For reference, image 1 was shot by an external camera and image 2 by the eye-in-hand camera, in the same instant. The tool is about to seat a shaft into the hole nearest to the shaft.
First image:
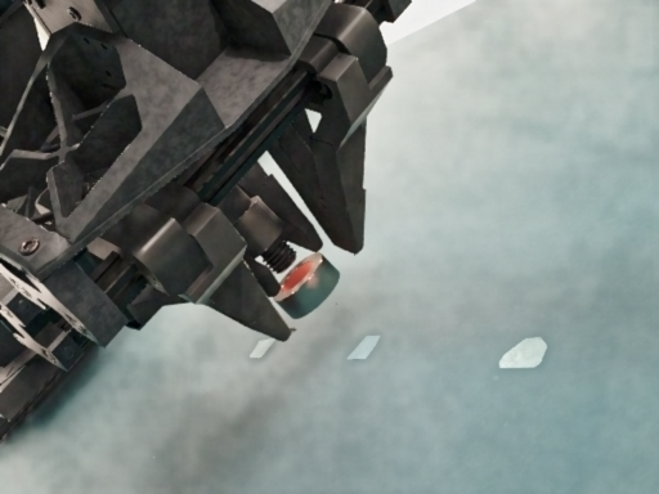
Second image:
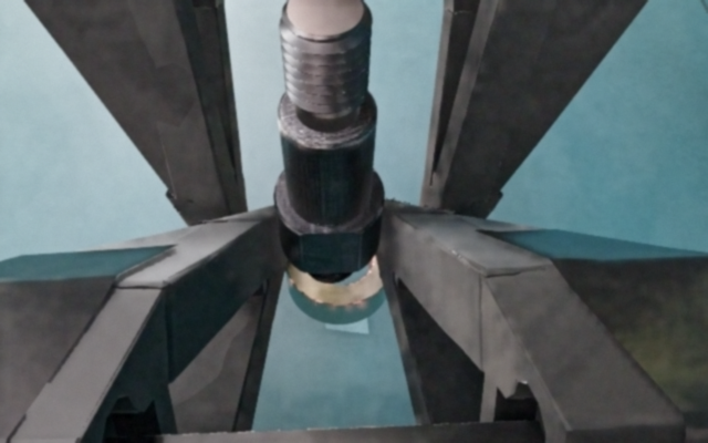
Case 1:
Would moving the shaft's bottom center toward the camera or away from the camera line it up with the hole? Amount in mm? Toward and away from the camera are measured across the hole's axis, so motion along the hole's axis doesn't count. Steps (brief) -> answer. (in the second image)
The second image: bottom at (329, 261), hole at (339, 255)
The first image: bottom at (288, 264), hole at (297, 276)
Let g be the gap along the axis, d the offset away from the second image's camera, and s the offset to the right in the second image
s ≈ -2.2 mm
In the second image it looks -1.5 mm out along the axis: 0.51 g + 0.86 d + 0.01 s = -1.5
In the first image it looks 5.5 mm out along the axis: 0.96 g - 0.27 d - 0.09 s = 5.5
Solving: g = 4.3 mm, d = -4.3 mm
So: 4.3 mm away
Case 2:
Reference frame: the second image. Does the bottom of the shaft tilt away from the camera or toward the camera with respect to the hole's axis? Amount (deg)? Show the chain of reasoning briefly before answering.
If it were straight, the shaft would be seen about 30° from end-on
It's seen about 28° from end-on
Its top leans 30 - 28 = 2° toward the camera, so its bottom points away from the camera
So: 2 degrees away
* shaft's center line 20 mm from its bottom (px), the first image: (251, 227)
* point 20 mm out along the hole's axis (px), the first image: (260, 239)
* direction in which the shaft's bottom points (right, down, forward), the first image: [0.68, 0.69, 0.25]
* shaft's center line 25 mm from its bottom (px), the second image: (328, 196)
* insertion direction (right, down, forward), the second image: [-0.04, 0.56, 0.83]
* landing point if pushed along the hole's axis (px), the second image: (329, 271)
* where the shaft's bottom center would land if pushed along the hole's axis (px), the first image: (296, 272)
